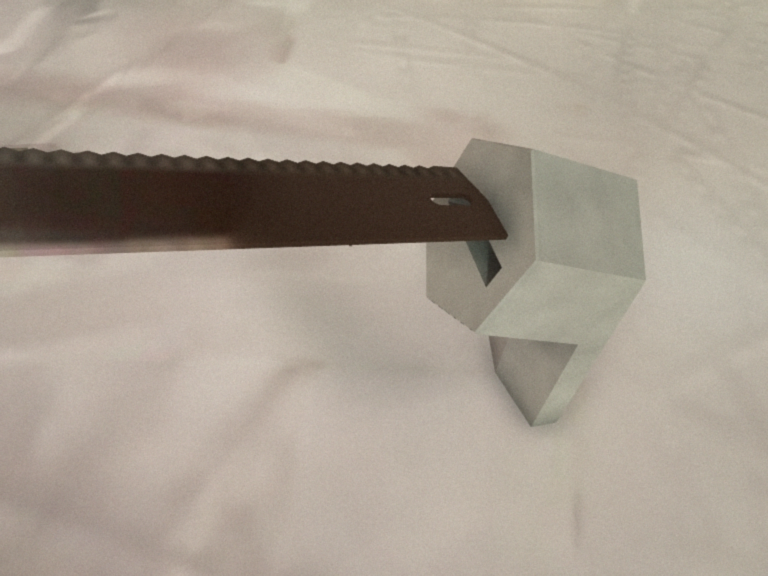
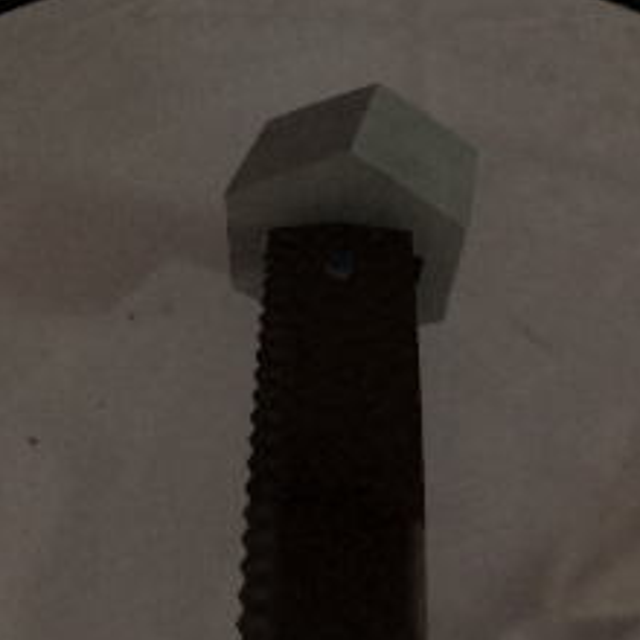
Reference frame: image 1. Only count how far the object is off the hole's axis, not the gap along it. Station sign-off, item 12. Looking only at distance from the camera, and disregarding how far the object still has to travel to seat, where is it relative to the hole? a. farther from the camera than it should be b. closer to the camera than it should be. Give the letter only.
b
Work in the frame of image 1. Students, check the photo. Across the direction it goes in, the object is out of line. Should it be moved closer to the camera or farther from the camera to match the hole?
Farther
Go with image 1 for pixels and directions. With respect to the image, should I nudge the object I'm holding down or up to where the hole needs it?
down
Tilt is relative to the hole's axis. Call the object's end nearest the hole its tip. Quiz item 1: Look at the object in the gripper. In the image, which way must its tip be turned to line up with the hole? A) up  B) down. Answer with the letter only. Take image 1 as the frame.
B
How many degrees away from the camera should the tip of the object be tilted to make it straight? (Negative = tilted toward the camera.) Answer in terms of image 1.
-5°
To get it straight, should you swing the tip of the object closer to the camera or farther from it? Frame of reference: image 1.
closer
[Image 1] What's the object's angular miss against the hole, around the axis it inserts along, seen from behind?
3 degrees counterclockwise
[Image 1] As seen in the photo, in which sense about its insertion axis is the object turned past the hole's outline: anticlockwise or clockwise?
anticlockwise
